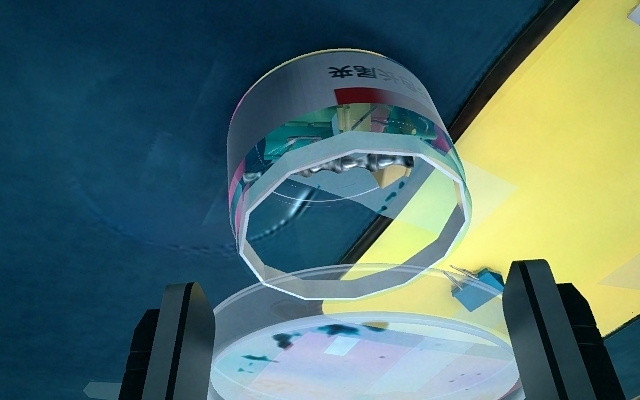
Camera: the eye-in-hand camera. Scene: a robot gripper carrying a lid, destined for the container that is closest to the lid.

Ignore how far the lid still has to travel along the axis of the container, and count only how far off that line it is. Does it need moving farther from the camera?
Yes.

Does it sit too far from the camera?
No.

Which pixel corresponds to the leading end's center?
[361, 351]

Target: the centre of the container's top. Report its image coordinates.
[356, 236]

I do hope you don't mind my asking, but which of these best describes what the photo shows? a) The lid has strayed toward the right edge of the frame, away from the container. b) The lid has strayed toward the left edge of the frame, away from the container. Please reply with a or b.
b

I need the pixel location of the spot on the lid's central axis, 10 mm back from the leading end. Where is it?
[363, 382]

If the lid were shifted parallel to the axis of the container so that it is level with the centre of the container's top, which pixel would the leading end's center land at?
[333, 222]

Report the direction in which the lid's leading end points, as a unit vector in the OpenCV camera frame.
[0.00, -0.76, 0.65]

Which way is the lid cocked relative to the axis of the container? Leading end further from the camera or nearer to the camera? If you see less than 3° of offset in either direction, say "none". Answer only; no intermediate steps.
none

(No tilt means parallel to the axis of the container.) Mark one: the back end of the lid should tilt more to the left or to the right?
right
